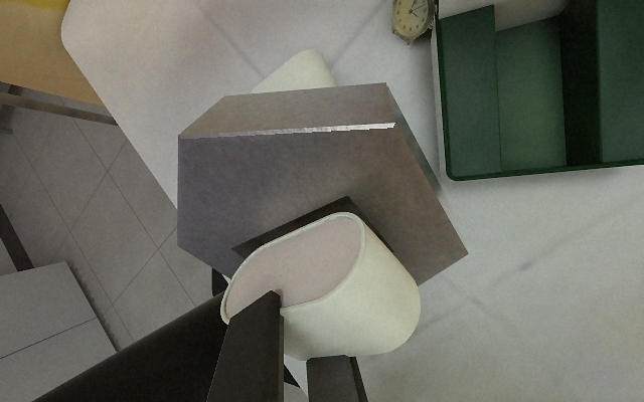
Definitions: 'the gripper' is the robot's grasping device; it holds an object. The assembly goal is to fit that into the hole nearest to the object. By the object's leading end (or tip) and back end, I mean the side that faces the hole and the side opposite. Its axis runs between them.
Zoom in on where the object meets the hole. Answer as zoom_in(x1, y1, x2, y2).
zoom_in(180, 82, 500, 402)
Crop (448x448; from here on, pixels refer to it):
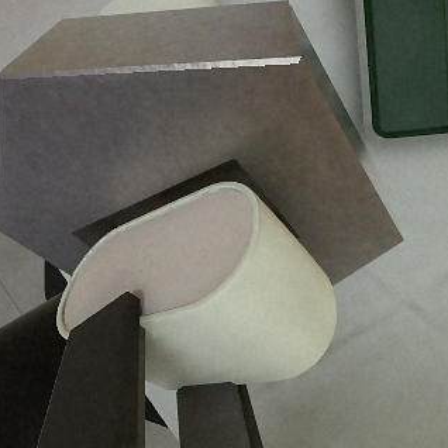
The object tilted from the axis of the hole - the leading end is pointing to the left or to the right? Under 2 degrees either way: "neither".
neither
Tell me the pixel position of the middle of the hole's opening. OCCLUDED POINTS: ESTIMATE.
(178, 235)
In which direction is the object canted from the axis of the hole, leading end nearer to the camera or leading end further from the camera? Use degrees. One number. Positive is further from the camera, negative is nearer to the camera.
0.3
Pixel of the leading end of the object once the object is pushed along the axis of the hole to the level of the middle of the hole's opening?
(199, 232)
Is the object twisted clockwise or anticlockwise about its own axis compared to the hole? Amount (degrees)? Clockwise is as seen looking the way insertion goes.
anticlockwise, 1.6 degrees
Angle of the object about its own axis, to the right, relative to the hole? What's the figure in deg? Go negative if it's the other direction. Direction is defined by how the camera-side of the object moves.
-1.6
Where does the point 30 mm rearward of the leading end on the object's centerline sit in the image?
(183, 327)
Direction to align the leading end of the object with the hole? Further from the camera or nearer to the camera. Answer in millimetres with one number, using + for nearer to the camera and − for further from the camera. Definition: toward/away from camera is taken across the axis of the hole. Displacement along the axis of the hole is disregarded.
-4
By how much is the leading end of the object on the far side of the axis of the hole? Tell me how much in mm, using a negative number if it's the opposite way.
-4
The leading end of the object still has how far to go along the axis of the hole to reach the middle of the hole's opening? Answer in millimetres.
4 mm
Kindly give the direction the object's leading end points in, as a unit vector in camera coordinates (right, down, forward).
[0.13, -0.66, 0.74]
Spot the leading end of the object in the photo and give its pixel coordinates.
(197, 241)
